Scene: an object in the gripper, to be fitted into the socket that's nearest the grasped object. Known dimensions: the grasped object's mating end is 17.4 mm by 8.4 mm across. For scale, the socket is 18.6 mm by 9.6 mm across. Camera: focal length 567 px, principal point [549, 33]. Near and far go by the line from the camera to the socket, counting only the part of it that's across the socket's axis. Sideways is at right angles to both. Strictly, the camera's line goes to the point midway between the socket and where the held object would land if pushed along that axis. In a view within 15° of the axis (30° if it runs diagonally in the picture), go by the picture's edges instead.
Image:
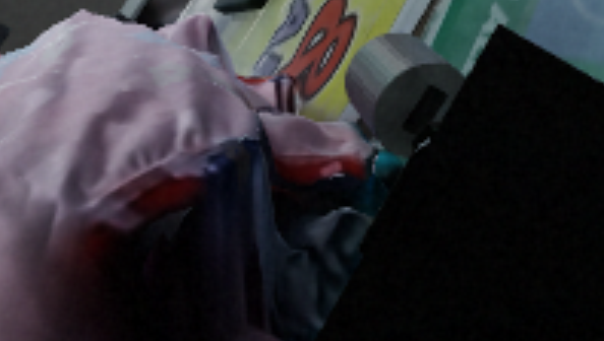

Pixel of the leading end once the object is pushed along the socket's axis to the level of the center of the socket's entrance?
[421, 132]

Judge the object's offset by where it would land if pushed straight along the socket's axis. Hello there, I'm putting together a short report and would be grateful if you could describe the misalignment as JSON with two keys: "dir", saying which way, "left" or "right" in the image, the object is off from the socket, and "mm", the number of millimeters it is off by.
{"dir": "left", "mm": 6.2}

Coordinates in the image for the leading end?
[425, 136]

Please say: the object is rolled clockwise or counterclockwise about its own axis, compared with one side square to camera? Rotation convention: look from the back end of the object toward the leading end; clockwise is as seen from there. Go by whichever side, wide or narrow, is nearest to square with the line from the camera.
Counterclockwise

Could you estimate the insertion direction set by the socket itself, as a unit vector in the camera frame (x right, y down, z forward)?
[-0.56, -0.30, 0.77]

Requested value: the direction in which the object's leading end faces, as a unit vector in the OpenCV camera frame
[-0.56, -0.31, 0.77]

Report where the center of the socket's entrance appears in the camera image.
[425, 111]

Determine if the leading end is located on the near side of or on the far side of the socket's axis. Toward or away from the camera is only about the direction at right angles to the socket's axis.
Far side
